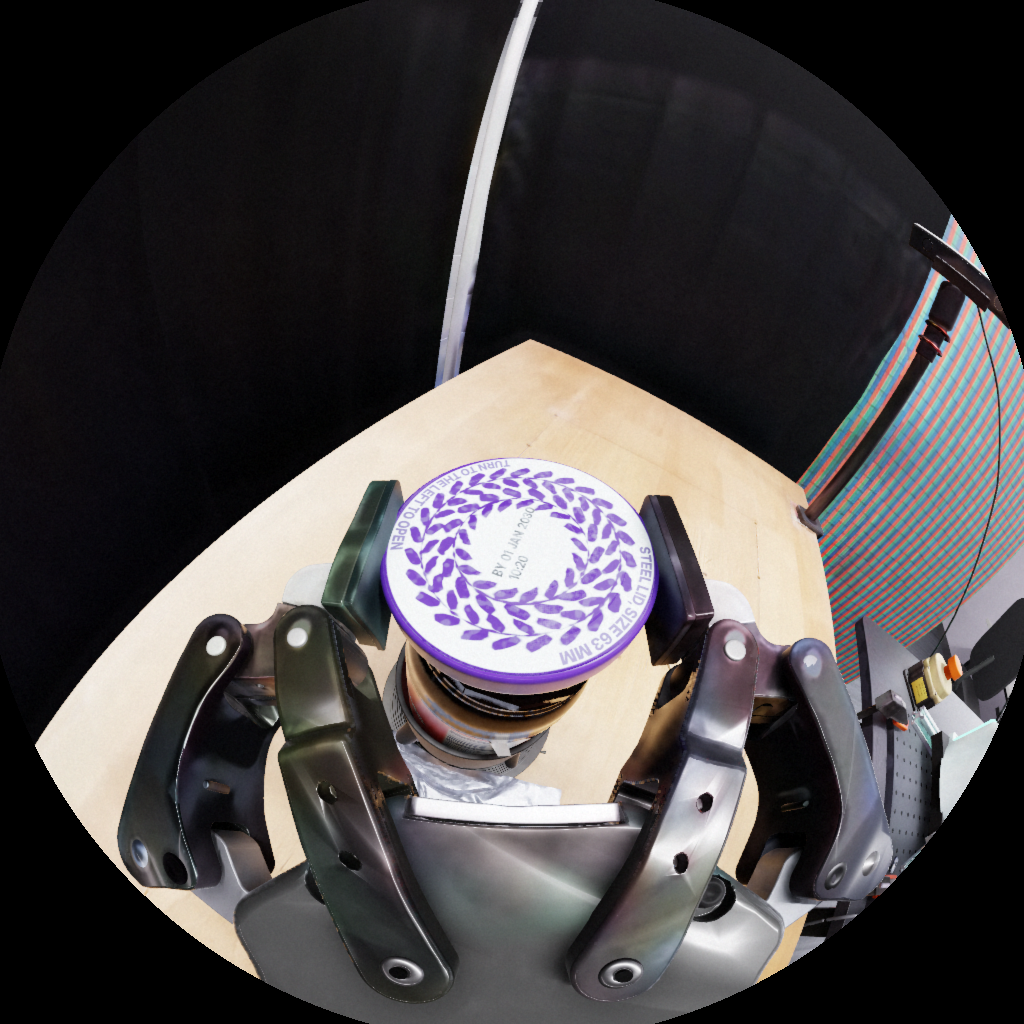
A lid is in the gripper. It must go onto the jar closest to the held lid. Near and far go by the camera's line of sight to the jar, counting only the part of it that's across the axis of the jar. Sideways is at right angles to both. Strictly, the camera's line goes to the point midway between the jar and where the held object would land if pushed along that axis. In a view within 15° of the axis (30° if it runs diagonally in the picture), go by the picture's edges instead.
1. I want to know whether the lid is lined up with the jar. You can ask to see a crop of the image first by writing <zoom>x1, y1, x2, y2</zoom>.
<zoom>260, 440, 710, 890</zoom>
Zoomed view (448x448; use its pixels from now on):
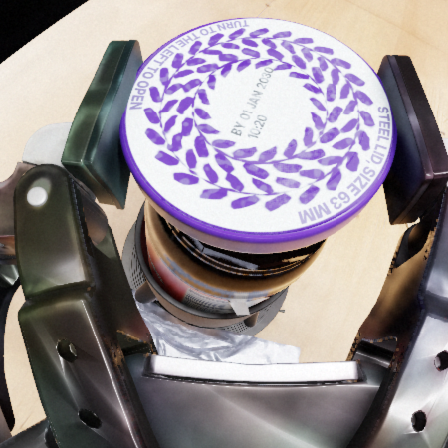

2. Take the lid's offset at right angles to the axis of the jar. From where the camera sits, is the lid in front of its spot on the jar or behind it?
in front

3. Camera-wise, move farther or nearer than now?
Farther

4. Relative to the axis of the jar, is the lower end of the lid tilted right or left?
Right

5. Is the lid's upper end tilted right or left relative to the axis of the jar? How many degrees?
Left, 11°
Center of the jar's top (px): (258, 170)
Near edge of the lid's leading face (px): (200, 242)
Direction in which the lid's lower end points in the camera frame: [-0.03, 0.71, 0.71]

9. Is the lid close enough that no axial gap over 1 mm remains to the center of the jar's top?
No
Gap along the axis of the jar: 24 mm
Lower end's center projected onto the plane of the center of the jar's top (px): (239, 170)
